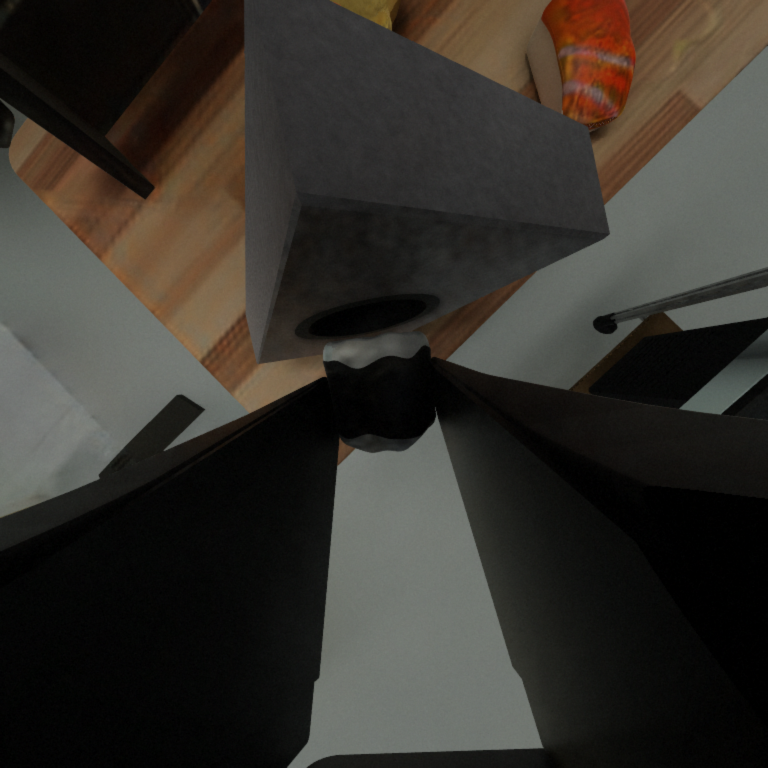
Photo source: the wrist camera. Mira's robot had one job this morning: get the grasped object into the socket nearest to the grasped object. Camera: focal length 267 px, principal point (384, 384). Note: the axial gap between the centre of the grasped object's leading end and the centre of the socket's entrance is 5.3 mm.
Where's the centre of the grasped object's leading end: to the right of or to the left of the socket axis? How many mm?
0.6 mm right

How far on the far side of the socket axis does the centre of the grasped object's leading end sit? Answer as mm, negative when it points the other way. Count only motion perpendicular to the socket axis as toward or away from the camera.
-0.8

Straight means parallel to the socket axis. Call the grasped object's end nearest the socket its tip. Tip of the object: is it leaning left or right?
Right.

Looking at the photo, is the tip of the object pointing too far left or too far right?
It's pointing too far right.

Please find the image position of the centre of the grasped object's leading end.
(373, 336)

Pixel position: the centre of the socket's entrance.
(368, 320)

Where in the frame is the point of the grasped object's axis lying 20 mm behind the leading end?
(382, 397)

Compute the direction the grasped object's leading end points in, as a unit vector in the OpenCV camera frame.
[-0.14, -0.98, -0.11]

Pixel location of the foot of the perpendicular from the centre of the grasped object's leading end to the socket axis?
(371, 337)

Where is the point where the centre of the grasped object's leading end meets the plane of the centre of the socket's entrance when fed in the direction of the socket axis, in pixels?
(369, 319)

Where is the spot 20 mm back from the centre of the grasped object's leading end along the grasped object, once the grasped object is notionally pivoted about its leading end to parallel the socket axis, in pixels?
(386, 397)
